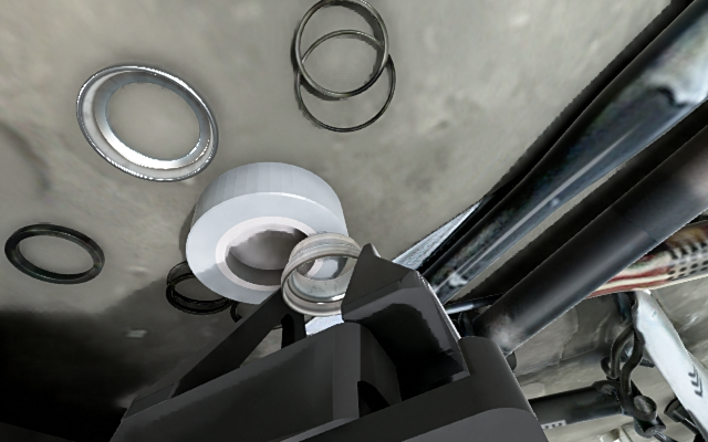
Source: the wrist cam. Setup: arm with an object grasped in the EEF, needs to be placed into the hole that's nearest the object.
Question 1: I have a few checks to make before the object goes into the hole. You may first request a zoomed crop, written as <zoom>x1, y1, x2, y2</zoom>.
<zoom>160, 70, 470, 380</zoom>
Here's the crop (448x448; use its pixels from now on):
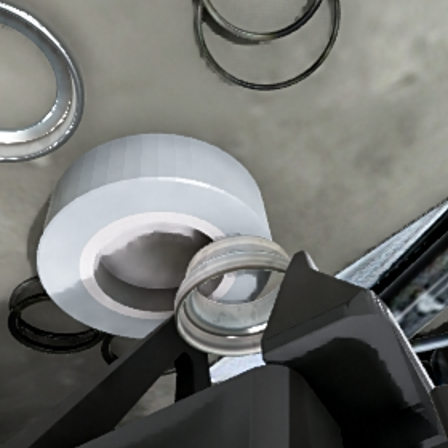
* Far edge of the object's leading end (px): [239, 306]
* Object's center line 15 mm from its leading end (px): [244, 309]
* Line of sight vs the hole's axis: 46°
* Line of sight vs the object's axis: 47°
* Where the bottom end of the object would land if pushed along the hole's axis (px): [238, 266]
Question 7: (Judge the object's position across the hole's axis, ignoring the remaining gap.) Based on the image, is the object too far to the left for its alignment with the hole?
No
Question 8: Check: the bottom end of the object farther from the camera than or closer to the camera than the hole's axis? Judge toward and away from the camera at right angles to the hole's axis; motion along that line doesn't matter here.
Farther
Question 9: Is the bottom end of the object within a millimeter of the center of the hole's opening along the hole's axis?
No
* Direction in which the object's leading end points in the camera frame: [-0.17, -0.64, 0.75]
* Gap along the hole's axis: 2.9 mm
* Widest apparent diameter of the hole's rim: 132 px
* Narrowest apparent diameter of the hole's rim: 89 px
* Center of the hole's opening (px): [161, 270]
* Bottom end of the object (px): [239, 273]
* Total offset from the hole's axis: 24.4 mm
